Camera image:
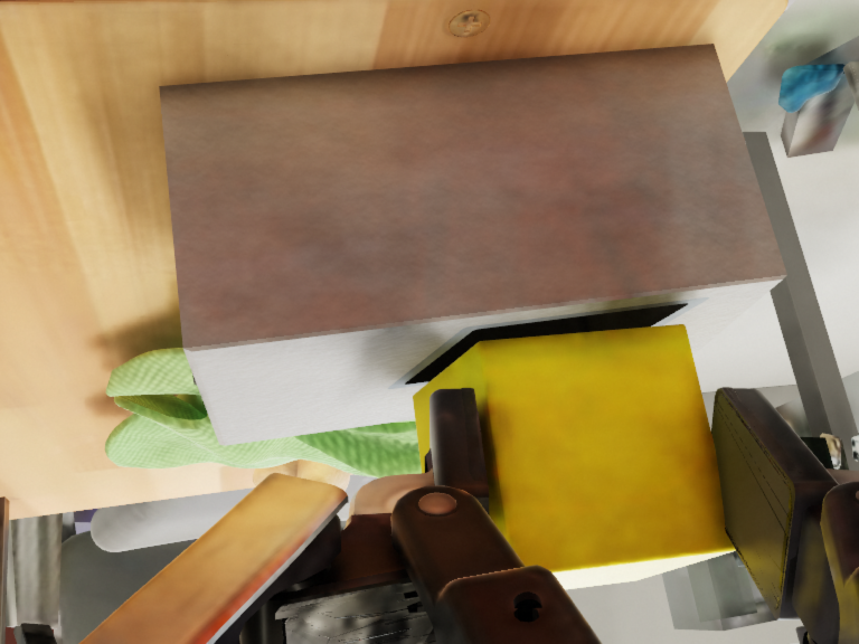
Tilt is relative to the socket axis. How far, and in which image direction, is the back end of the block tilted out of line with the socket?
2° to the left
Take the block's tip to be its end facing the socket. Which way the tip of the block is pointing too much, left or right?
It points too much to the right.
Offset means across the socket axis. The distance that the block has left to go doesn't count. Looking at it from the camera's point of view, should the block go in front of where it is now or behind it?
front
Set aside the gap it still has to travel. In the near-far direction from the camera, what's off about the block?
It's too far from the camera.
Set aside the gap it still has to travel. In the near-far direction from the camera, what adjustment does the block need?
Move it nearer the camera.
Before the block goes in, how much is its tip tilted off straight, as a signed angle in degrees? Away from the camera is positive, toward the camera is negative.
+4°
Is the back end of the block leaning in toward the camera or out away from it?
toward
